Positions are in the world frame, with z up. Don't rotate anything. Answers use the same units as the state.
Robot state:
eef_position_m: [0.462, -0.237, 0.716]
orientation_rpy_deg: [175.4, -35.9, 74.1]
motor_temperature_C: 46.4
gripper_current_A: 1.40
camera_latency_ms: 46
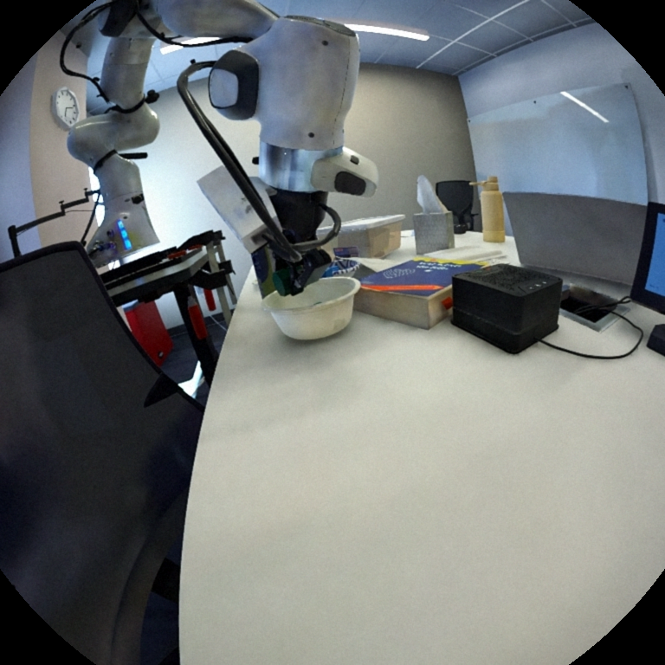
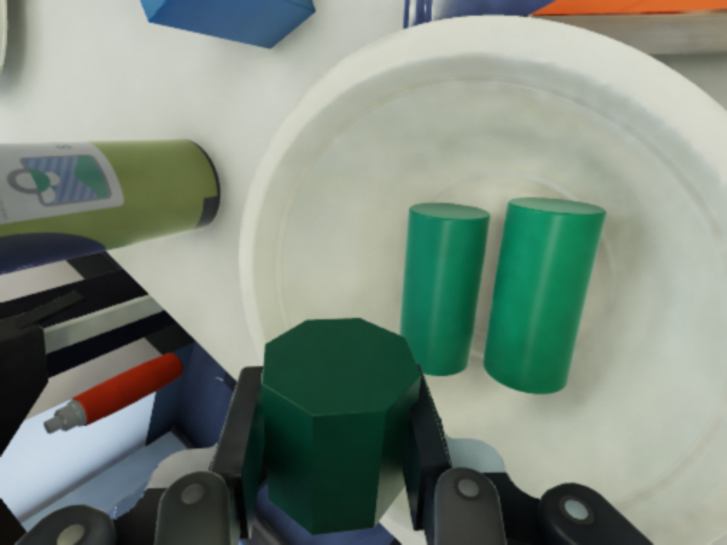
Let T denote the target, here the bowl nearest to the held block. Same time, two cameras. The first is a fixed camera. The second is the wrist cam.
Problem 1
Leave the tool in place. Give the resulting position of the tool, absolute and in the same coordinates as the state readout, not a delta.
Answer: [0.462, -0.237, 0.716]
